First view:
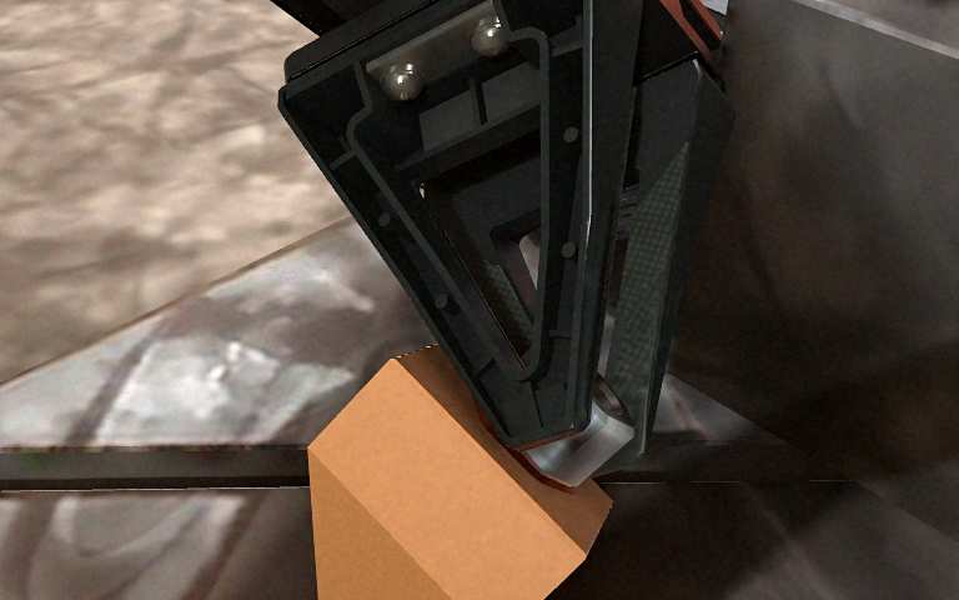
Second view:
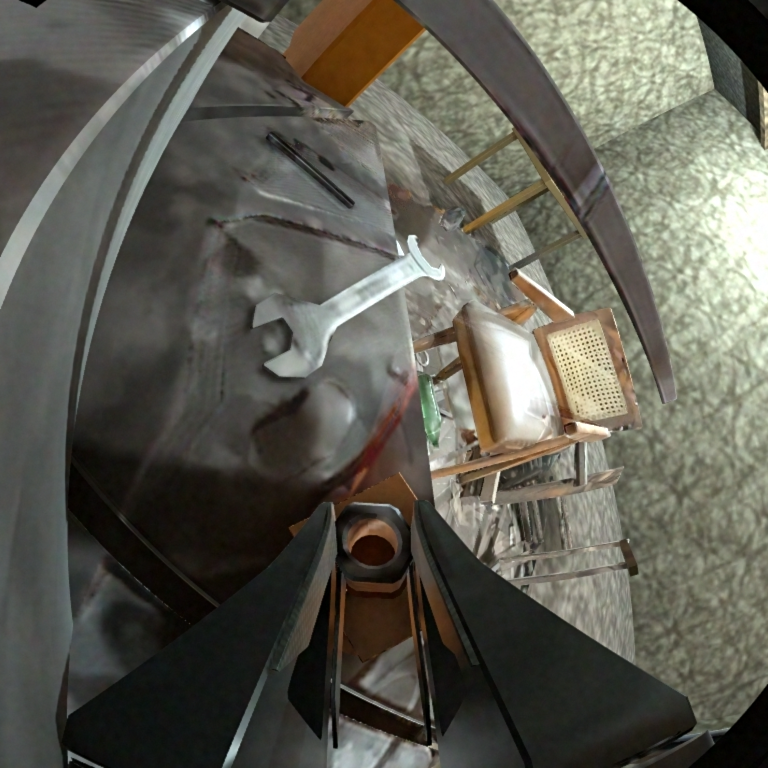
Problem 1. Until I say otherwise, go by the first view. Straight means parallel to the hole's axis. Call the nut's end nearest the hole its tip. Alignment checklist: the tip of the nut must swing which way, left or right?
right
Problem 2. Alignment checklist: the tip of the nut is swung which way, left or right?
left
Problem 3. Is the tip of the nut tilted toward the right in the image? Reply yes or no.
no
